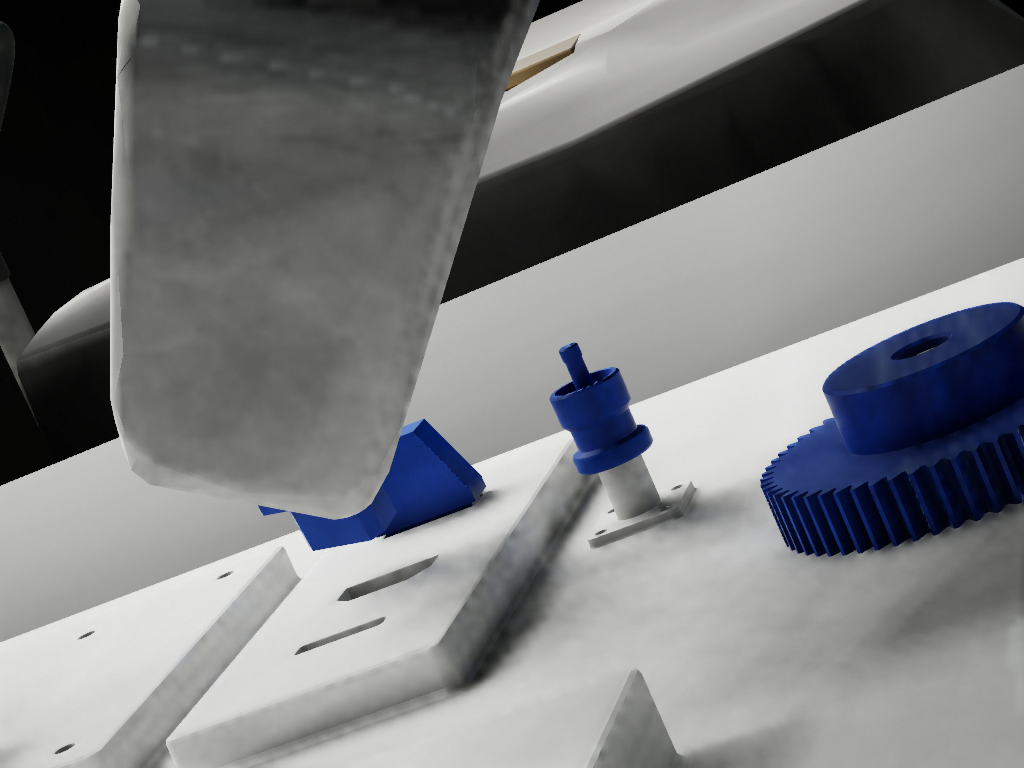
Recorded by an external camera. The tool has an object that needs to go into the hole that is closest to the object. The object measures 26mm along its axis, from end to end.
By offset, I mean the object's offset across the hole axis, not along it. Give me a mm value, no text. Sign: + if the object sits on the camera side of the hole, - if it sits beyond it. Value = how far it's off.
-7

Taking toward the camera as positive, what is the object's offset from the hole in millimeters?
-7 mm

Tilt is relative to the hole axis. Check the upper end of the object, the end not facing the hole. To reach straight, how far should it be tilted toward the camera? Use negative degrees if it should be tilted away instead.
-15°

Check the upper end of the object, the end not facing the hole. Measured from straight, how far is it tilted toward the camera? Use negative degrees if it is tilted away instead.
15°

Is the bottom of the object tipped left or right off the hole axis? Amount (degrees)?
Right, 4 degrees

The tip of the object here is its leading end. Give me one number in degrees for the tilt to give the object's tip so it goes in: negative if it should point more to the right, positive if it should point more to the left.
+4°
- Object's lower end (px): (350,532)
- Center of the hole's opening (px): (386,579)
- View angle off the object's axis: 65 degrees
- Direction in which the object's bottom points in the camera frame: [0.42, 0.81, 0.41]
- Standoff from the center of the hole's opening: 9 mm
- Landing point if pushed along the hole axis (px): (371,577)
